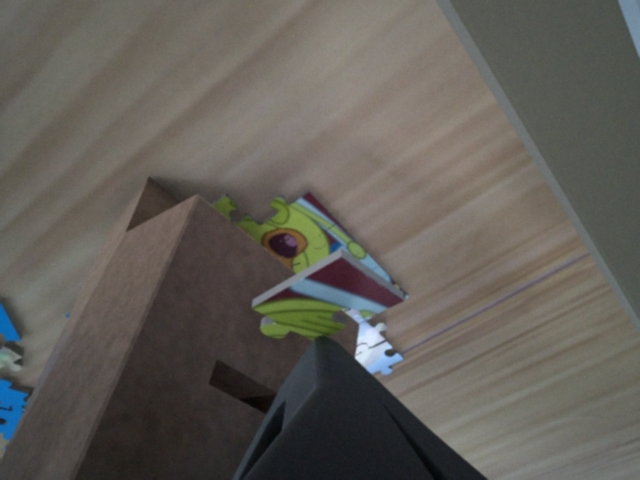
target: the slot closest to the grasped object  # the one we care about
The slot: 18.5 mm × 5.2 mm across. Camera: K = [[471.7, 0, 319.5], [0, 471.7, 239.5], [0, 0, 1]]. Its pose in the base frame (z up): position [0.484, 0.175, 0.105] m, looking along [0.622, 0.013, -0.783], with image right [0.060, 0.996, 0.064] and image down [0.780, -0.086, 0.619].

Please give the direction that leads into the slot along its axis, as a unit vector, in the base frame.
[0.53, -0.78, -0.33]
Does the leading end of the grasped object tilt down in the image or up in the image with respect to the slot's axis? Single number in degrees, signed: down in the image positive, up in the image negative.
10
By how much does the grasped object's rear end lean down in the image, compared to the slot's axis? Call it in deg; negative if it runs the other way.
-10
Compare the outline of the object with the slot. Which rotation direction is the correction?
Clockwise
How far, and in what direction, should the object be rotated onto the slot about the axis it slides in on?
3 degrees clockwise
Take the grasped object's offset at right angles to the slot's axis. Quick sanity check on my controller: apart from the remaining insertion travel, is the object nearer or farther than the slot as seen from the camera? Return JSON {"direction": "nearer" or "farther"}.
{"direction": "nearer"}
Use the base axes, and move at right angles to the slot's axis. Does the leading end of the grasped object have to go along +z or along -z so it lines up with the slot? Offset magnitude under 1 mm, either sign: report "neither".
+z
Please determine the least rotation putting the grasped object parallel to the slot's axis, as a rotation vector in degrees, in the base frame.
[6, 6, -6]
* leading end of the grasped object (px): (266,331)
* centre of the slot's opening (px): (246,389)
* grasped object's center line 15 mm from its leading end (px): (326,300)
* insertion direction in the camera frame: [-0.77, 0.27, 0.58]
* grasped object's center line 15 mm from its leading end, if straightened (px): (330,316)
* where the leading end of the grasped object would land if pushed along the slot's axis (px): (215,342)
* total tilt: 10°
